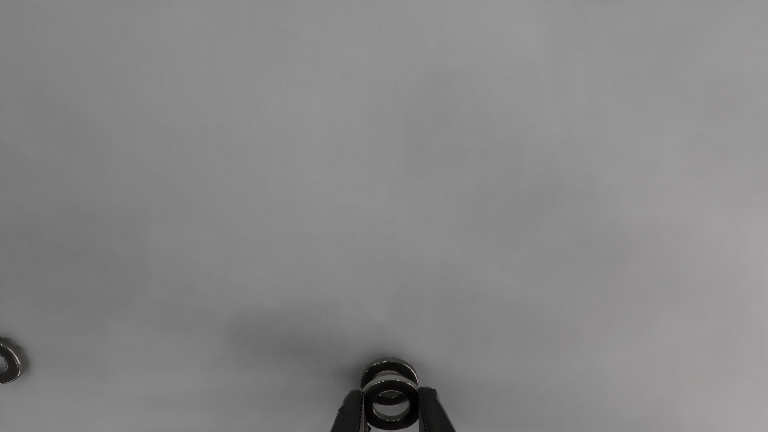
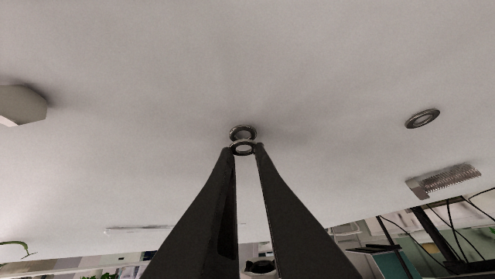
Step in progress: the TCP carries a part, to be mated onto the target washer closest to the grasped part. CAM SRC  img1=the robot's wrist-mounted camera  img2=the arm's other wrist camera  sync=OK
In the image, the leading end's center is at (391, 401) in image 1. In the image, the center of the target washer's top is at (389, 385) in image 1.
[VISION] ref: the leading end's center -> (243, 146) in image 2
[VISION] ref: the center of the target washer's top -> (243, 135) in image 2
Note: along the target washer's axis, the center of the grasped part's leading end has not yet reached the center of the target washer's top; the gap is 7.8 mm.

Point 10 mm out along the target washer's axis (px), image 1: (389, 412)
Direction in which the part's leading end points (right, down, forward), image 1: [0.00, -0.26, 0.97]
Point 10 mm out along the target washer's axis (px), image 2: (244, 147)
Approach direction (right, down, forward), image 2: [-0.09, -0.79, 0.60]
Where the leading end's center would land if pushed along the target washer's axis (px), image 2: (242, 137)
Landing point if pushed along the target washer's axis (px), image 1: (390, 380)
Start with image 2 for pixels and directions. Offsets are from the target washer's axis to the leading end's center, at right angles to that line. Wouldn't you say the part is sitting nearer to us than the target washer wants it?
No
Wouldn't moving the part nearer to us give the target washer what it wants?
Yes
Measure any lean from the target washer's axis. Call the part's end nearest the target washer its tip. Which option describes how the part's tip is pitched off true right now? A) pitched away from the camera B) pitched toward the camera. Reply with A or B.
B
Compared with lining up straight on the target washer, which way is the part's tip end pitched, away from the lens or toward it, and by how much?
Toward the lens, 3°
